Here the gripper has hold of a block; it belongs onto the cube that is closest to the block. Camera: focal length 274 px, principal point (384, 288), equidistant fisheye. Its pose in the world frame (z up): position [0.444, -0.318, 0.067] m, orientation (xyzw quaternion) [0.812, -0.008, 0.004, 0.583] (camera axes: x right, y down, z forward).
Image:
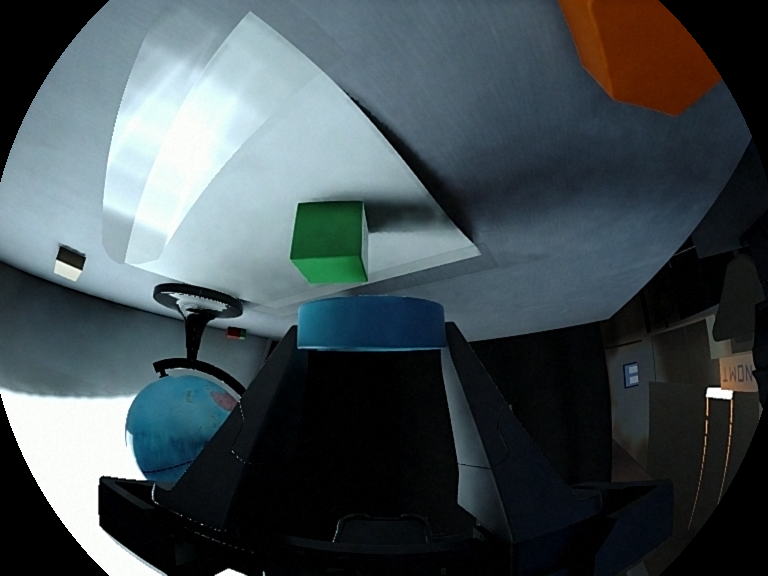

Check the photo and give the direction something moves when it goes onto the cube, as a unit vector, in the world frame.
[0.00, 0.00, -1.00]

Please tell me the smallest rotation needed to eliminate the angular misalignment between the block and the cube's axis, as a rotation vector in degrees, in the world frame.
[-5, 0, 0]

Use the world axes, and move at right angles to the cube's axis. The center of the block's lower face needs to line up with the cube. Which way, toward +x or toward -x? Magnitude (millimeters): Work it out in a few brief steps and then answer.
Move to the right ≈ -15.3 mm, along [0.99, -0.13, 0.00]
Move further from the camera ≈ 6.4 mm, along [-0.13, -0.99, 0.00]
x: -15.3 × 0.99 + 6.4 × -0.13 = -16.0 mm
So: -x, 16.0 mm

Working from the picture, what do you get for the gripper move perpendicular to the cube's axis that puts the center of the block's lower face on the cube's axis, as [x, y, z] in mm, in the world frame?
[-16.0, -4.4, 0.0]

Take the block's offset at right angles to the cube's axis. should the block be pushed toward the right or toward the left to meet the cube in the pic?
toward the left

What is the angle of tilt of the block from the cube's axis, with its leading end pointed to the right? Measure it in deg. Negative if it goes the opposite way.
-1

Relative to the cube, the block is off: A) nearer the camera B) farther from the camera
A

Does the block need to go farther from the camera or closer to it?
Farther from the camera, by 6.4 mm.

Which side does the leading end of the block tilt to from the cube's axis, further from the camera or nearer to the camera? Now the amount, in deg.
Nearer, 5°

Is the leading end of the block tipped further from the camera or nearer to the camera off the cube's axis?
Nearer
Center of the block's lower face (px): (371, 310)
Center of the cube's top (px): (331, 272)
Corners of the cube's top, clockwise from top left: (287, 259), (361, 256), (368, 283), (308, 284)
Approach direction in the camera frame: [-0.02, -0.95, 0.32]
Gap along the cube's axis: 16.6 mm
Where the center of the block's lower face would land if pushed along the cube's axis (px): (371, 267)
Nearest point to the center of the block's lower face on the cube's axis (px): (329, 313)
